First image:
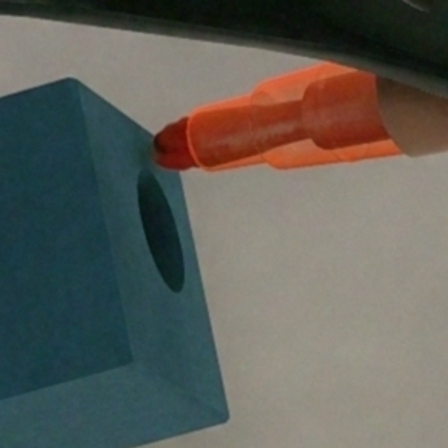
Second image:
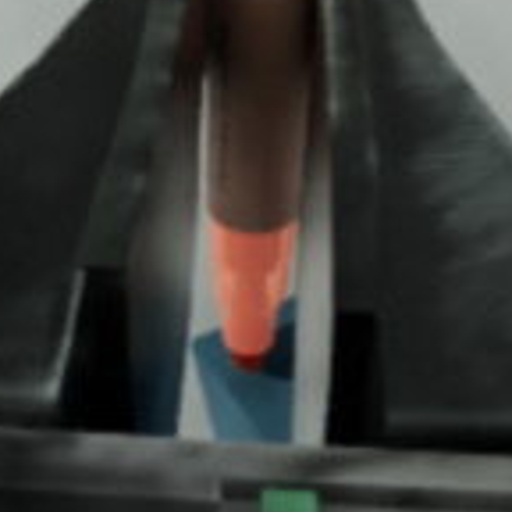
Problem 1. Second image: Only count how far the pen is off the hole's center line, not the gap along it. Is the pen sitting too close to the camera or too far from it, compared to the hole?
Too close
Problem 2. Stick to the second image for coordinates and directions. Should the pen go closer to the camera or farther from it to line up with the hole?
Farther
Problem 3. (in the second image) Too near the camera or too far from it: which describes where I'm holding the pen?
Too near the camera.
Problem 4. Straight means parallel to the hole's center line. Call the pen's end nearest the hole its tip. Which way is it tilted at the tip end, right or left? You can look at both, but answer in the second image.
left
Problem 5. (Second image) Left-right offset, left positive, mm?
6.8 mm
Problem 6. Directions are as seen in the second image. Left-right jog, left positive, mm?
-6.8 mm
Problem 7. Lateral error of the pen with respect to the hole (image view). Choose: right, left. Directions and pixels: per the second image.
Left
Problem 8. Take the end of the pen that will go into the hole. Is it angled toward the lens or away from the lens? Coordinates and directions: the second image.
Away from the lens
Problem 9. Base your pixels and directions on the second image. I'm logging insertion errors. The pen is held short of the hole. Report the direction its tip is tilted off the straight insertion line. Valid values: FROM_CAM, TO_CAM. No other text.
FROM_CAM
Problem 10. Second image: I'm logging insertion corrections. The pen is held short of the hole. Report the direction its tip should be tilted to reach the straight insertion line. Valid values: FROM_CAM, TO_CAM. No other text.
TO_CAM
